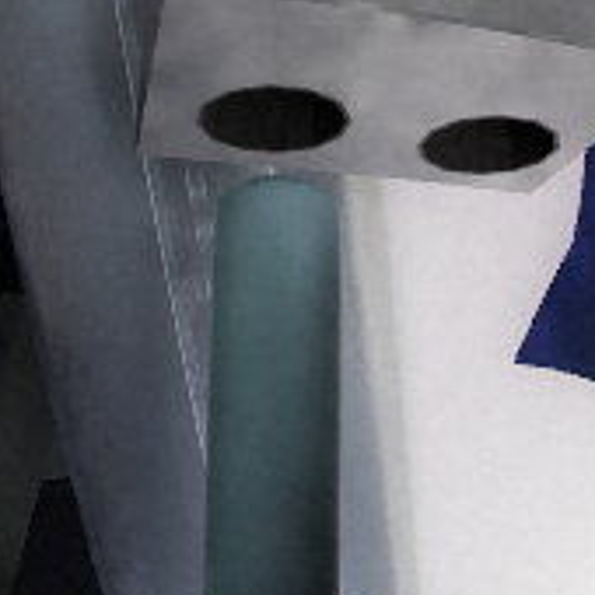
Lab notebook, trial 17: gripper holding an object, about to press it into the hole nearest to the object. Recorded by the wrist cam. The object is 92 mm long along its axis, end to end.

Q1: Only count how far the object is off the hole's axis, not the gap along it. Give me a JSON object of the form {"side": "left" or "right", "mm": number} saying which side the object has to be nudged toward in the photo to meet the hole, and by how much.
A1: {"side": "left", "mm": 0.7}
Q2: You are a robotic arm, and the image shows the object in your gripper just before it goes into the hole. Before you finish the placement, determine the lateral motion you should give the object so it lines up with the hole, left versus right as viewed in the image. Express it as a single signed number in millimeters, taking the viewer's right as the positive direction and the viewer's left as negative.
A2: -0.7 mm
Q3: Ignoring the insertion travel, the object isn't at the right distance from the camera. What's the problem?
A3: It's too far from the camera.
